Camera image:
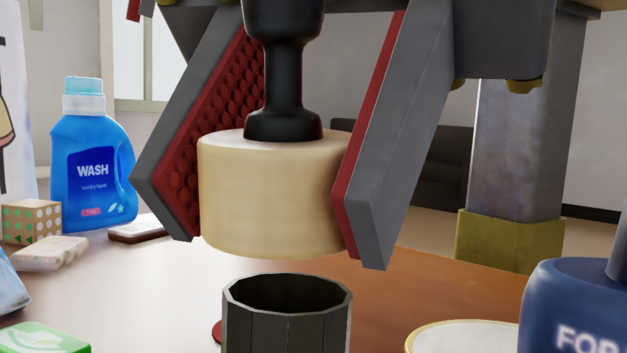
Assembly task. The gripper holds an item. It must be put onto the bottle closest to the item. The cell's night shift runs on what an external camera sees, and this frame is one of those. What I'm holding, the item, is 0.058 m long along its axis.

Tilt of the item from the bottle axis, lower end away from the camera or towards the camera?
away
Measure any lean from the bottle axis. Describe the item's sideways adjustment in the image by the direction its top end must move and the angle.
Right, 3°
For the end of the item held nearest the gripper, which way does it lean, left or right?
left
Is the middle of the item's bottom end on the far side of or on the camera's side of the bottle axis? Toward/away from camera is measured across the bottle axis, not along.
camera's side
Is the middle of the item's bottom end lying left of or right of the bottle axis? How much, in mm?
left, 1.7 mm
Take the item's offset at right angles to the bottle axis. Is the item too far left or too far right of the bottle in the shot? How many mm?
Left, 1.7 mm
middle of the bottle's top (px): (288, 291)
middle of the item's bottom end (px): (283, 233)
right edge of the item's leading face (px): (365, 233)
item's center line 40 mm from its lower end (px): (283, 51)
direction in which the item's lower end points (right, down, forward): [-0.01, 0.97, 0.26]
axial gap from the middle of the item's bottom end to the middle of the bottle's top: 15.8 mm
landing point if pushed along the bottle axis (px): (280, 298)
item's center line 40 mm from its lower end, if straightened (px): (292, 52)
